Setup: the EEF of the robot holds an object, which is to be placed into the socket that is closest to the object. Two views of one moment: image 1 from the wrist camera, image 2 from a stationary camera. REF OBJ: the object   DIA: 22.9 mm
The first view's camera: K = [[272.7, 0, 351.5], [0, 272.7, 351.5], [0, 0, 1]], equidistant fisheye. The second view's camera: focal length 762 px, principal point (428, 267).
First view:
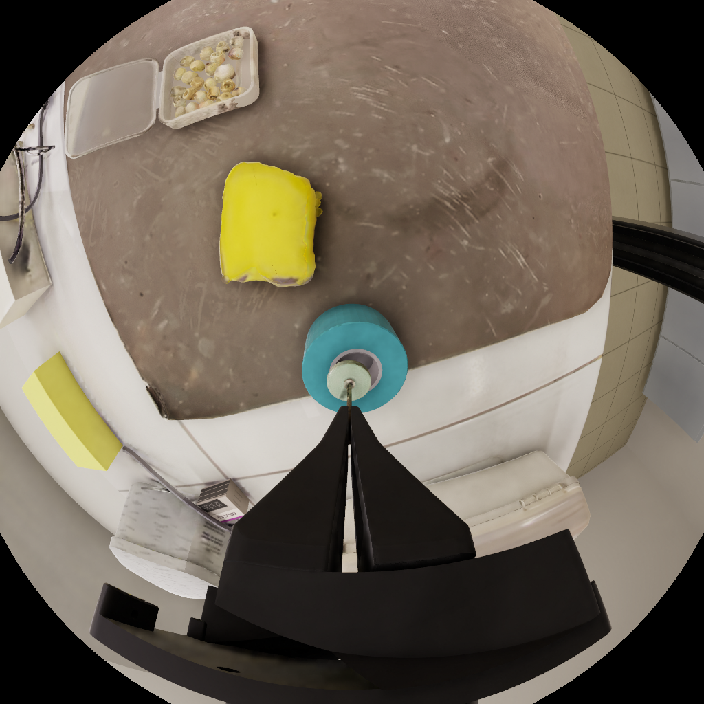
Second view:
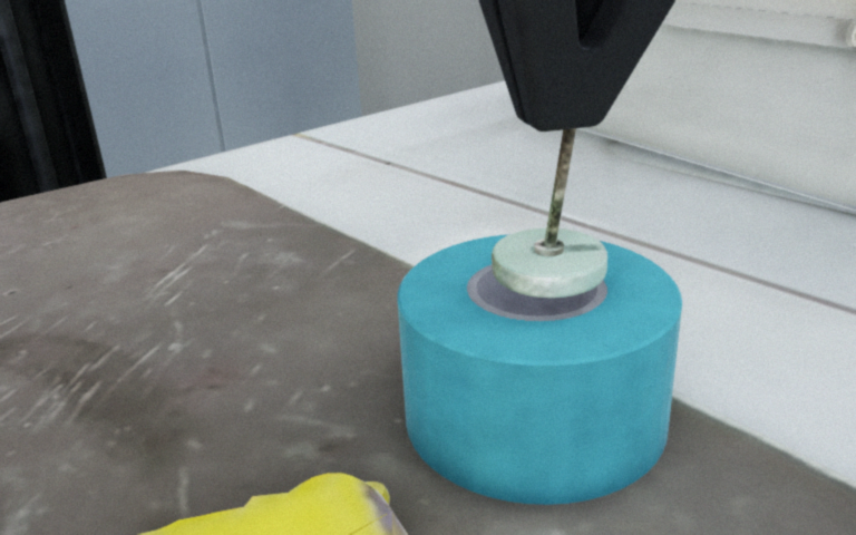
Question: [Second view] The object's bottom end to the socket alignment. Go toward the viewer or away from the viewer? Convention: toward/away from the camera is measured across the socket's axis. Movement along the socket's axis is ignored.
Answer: Away

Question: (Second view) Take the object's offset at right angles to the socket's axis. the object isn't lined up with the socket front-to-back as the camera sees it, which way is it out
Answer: forward, toward the camera

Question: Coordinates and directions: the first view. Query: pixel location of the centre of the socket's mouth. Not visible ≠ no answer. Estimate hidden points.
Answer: (356, 372)

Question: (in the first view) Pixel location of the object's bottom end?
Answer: (348, 378)

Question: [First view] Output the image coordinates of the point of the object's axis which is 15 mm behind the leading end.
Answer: (350, 394)

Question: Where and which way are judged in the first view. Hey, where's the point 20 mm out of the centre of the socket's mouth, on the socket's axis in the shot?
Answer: (360, 394)

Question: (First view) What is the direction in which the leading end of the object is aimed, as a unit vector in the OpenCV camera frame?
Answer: [-0.06, -0.42, 0.90]

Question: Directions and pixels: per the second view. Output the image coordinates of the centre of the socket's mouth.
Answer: (536, 286)

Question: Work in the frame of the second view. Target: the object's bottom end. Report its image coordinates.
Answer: (548, 271)

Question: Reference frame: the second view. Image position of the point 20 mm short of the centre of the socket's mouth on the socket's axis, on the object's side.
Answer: (537, 197)

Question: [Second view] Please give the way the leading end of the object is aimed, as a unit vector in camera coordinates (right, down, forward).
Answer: [0.06, 0.89, 0.46]

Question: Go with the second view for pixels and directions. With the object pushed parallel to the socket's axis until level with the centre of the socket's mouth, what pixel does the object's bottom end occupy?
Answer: (548, 295)

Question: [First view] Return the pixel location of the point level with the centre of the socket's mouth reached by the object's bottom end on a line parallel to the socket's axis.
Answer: (348, 373)

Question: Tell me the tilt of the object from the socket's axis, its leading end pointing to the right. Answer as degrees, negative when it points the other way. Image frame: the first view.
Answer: 1
